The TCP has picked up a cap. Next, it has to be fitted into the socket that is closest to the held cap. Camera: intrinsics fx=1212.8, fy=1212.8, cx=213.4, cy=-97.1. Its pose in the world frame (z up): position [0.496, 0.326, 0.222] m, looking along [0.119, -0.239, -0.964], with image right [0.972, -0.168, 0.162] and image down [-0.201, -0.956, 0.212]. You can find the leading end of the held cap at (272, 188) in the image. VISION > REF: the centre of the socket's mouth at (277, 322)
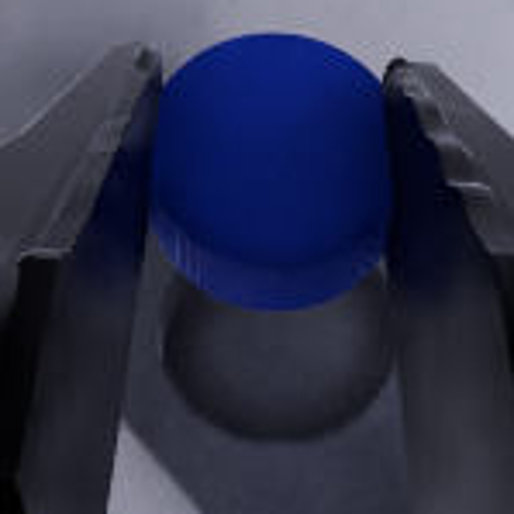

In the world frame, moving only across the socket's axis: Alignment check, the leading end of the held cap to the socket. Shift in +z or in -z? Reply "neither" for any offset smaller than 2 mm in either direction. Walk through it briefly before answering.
Move right ≈ -0.6 mm, along [0.98, -0.09, 0.18]
Move away from the camera ≈ -0.5 mm, along [0.20, 0.46, -0.87]
z: -0.6 × 0.18 + -0.5 × -0.87 = 0.3 mm
So: neither

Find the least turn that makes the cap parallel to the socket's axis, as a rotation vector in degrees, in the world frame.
[-8, -1, 2]

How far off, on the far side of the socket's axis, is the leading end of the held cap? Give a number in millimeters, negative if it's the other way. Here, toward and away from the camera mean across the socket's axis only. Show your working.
Leading end at (272, 188), socket at (277, 322)
Gap along the axis ≈ 30.6 mm
Pushed straight in, it lands at (281, 318)
Its miss has a component of 3.6 px away from the camera
Scale that way ≈ 6.68 px/mm
Offset = 3.6 / 6.68 = 0.5 mm
So: +0.5

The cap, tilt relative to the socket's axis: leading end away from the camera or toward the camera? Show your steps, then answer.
Leading end at (272, 188)
10 mm back along its center line: (275, 147)
If it were straight, that would be at (269, 137)
The difference has a component of 9.6 px toward the camera
At about 7.02 px/mm, that's 9.6 / 7.02 = 1.4 mm
Its rear end leans asin(1.4 / 10) = 8° that way, so its leading end points away from the camera
So: Away

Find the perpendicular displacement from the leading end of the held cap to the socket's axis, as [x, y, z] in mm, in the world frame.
[-0.7, -0.2, 0.4]

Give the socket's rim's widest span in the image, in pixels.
242 px

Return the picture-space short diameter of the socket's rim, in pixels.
223 px

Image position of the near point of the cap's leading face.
(280, 312)

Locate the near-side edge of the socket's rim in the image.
(285, 443)

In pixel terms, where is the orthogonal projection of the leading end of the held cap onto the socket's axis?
(267, 192)
